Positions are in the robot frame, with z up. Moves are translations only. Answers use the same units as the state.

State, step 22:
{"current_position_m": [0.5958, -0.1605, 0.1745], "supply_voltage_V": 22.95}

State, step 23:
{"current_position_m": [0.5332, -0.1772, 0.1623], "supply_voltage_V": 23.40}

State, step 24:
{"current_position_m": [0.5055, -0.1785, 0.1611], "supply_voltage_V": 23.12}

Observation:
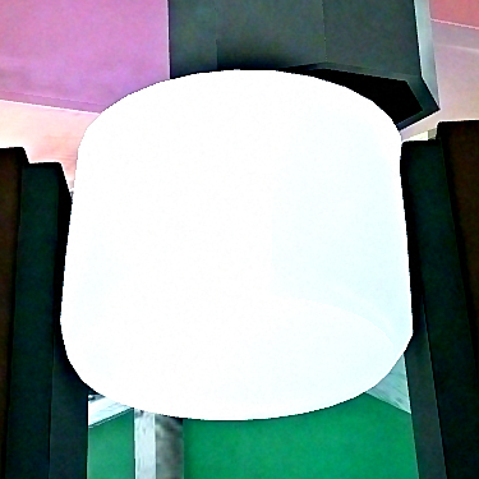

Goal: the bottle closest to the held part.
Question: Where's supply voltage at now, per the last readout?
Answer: 23.12 V
